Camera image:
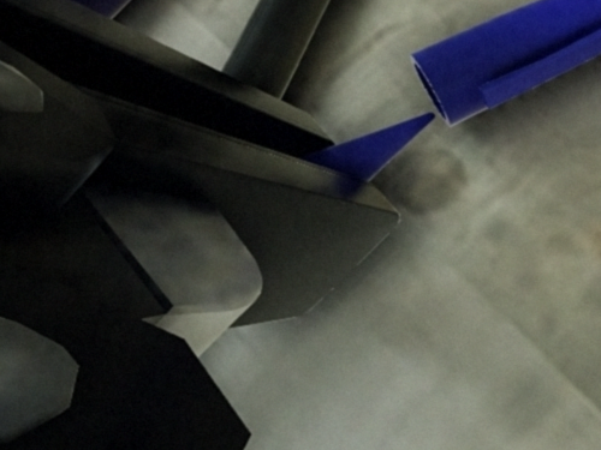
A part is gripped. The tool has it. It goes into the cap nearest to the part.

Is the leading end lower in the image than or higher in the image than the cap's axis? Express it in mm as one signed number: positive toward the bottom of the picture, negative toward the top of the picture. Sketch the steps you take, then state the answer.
Leading end at (433,114), cap at (430,92)
Gap along the axis ≈ 1.1 mm
Pushed straight in, it lands at (440,111)
Its miss has a component of 21.6 px toward the bottom of the picture
Scale that way ≈ 6.81 px/mm
Offset = 21.6 / 6.81 = 3.2 mm
=> 3.2

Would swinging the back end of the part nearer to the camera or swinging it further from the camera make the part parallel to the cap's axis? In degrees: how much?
Further, 12°

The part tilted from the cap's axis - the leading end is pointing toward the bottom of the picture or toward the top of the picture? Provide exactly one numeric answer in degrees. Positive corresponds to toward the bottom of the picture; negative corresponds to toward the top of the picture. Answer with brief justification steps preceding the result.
Leading end at (433,114)
10 mm back along its center line: (379,147)
If it were straight, that would be at (375,142)
The difference has a component of 5.9 px toward the bottom of the picture
At about 6.97 px/mm, that's 5.9 / 6.97 = 0.8 mm
Its back end leans asin(0.8 / 10) = 5° that way, so its leading end points toward the top of the picture
=> -5

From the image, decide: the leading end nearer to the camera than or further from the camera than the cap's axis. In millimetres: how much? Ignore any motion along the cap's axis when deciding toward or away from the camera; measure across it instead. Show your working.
Leading end at (433,114), cap at (430,92)
Gap along the axis ≈ 1.1 mm
Pushed straight in, it lands at (440,111)
Its miss has a component of 1.0 px further from the camera
Scale that way ≈ 0.59 px/mm
Offset = 1.0 / 0.59 = 1.7 mm
=> Further, 1.7 mm

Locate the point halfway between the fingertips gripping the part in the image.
(308,215)

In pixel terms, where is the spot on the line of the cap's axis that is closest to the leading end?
(423,95)

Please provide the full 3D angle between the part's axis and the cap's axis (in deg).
13°
